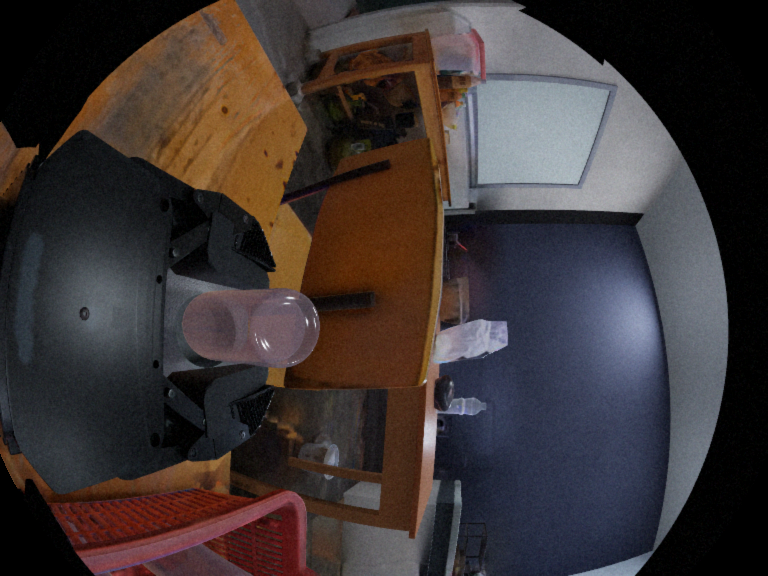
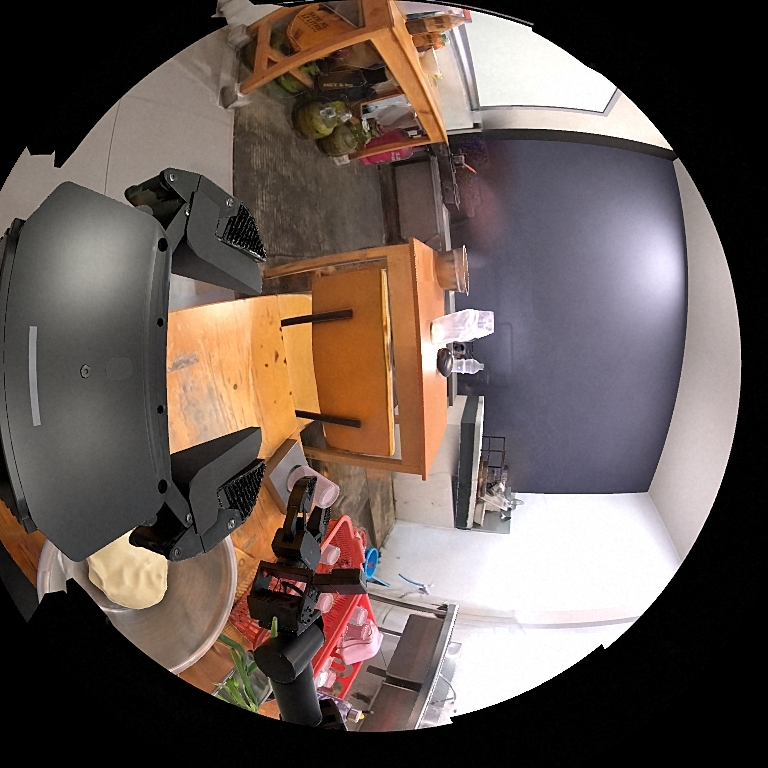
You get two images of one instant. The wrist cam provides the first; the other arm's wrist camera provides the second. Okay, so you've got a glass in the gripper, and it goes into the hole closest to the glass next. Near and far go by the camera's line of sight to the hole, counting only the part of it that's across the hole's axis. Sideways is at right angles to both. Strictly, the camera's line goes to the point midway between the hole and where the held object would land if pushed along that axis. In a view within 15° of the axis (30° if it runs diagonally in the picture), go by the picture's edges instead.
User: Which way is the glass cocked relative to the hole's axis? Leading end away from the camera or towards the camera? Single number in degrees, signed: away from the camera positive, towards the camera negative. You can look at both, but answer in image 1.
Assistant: 17

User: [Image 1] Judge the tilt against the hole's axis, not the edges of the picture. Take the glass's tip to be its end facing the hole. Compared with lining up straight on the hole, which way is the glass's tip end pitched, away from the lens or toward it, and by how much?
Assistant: Away from the lens, 17°

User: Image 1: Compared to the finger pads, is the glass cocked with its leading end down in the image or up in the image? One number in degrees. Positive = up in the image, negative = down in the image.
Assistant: 1

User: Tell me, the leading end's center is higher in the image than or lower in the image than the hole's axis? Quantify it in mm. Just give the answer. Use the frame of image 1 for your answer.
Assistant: Higher, 6.3 mm

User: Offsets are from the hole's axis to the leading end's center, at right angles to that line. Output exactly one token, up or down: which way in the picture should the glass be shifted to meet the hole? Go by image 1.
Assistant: down
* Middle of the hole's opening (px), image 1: (208, 332)
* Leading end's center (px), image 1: (218, 325)
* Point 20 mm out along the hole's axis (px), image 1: (224, 333)
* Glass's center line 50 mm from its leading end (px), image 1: (249, 327)
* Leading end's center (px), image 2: (299, 478)
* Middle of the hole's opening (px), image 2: (295, 479)
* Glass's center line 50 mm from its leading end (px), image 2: (315, 488)
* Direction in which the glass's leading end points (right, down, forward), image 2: [-0.80, -0.19, 0.56]
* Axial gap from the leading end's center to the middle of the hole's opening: 12.7 mm
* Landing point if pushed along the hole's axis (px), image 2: (294, 477)
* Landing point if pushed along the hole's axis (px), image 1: (208, 324)

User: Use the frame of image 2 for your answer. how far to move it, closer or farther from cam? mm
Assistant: farther, 5.3 mm

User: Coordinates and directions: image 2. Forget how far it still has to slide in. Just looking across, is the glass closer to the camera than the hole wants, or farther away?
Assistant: closer

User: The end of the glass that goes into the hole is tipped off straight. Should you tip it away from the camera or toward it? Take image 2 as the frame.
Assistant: toward

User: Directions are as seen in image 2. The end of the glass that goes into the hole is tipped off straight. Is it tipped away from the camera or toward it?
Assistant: away
